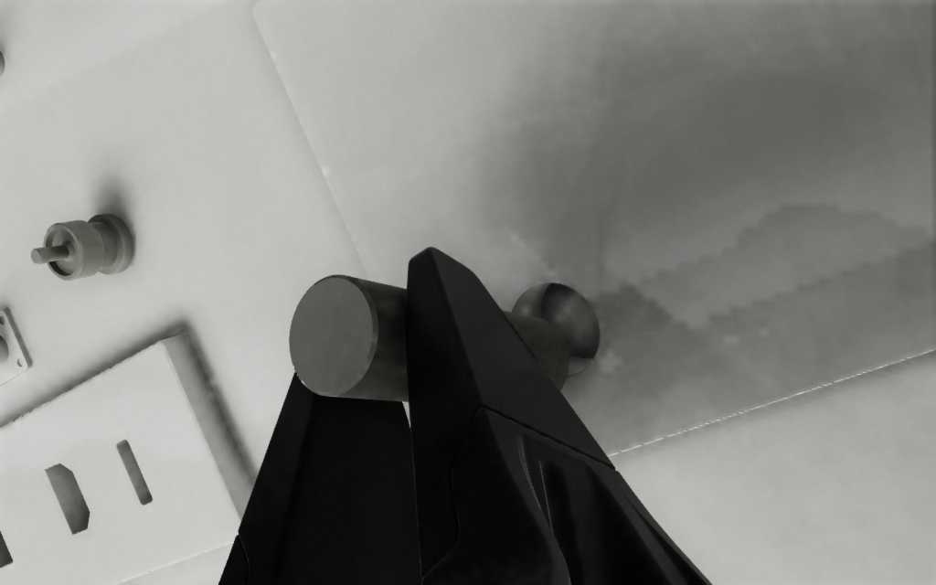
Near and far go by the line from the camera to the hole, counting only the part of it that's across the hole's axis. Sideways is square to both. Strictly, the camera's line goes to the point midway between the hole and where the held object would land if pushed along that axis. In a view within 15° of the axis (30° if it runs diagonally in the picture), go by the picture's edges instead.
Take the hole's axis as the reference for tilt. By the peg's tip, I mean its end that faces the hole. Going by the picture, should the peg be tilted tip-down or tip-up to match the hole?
tip-up
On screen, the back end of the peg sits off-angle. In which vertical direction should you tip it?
Down
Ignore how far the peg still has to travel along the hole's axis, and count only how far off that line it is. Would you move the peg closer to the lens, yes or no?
Yes
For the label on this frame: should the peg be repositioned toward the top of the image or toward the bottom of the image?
Top
